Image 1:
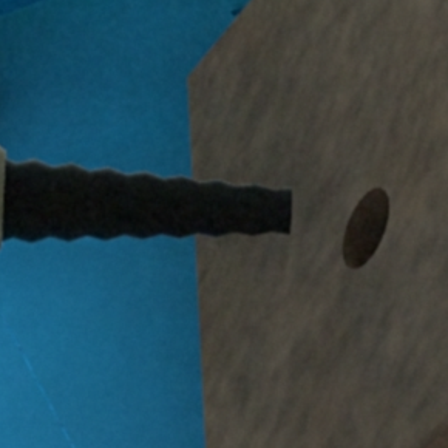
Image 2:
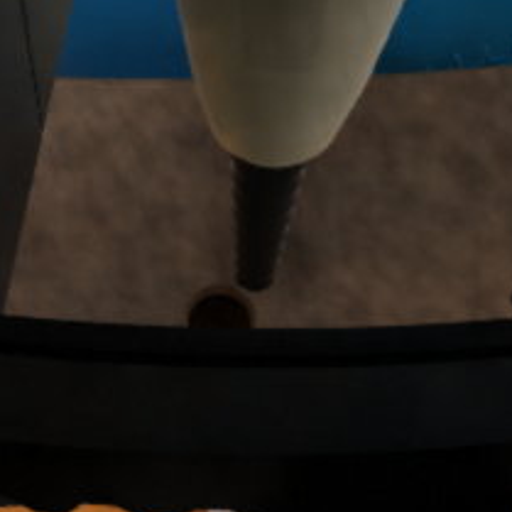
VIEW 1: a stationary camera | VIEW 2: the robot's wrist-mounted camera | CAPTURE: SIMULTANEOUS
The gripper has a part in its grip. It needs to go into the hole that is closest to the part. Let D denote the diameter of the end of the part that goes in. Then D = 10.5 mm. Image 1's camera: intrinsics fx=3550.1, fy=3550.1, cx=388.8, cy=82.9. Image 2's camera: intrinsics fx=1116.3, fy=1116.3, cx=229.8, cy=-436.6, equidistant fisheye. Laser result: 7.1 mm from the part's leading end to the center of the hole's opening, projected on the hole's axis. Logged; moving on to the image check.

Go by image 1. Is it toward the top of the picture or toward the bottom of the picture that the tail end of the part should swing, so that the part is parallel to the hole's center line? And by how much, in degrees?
19° up

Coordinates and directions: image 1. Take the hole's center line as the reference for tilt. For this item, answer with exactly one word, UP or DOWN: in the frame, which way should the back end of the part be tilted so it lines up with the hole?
UP

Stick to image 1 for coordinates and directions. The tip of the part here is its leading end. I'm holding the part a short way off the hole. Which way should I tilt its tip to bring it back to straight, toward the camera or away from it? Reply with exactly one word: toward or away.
away

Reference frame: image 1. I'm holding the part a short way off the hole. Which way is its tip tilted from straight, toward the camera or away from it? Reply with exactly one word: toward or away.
toward

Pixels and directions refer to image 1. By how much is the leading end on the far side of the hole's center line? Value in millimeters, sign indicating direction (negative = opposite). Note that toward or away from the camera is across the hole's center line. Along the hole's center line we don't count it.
8.6

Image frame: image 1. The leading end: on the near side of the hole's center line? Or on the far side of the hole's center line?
Far side

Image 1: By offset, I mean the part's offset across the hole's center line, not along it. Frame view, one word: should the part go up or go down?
up

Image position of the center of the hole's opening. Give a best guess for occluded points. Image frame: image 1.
(365, 228)

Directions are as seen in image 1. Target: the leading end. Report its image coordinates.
(290, 211)

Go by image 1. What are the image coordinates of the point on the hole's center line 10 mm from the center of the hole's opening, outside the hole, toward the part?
(301, 203)

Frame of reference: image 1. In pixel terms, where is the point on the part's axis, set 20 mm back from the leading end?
(140, 205)

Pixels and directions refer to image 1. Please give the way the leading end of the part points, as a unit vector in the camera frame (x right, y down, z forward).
[1.00, 0.04, 0.09]

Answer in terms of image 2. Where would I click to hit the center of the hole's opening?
(220, 317)

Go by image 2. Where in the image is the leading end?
(254, 275)

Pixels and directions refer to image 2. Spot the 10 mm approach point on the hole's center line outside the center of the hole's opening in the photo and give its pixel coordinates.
(220, 315)

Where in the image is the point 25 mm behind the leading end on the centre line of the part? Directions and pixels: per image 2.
(265, 186)

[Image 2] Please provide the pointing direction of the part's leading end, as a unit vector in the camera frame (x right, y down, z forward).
[-0.05, 0.93, 0.37]

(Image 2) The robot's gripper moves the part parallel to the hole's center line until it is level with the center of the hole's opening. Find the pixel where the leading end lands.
(253, 278)

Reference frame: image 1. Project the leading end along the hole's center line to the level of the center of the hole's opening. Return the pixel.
(335, 228)
